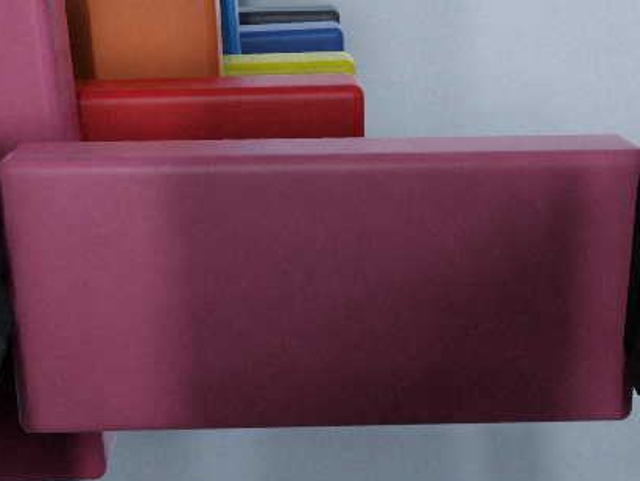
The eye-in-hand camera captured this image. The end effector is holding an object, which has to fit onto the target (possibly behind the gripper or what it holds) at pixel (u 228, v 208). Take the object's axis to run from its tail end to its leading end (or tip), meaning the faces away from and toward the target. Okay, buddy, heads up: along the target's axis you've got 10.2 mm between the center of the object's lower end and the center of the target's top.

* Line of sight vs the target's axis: 18 degrees
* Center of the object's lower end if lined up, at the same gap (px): (220, 250)
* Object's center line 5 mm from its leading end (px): (325, 290)
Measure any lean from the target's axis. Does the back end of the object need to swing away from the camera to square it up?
Yes
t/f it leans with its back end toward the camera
true
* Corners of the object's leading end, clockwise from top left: (16, 140), (625, 131), (606, 383), (40, 395)
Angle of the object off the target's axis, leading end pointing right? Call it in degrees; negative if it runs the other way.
0
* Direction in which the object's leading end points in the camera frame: [-0.02, -0.28, 0.96]
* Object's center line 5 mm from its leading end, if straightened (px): (326, 293)
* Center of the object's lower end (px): (323, 267)
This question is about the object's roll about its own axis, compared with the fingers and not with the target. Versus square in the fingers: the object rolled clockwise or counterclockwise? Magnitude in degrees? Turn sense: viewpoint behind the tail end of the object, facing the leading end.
Counterclockwise, 1 degree
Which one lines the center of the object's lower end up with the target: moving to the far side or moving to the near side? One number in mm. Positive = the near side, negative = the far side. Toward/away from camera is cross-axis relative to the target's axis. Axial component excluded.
1.0
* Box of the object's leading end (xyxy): [16, 131, 625, 395]
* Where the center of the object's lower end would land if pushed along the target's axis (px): (319, 223)
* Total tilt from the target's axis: 2 degrees
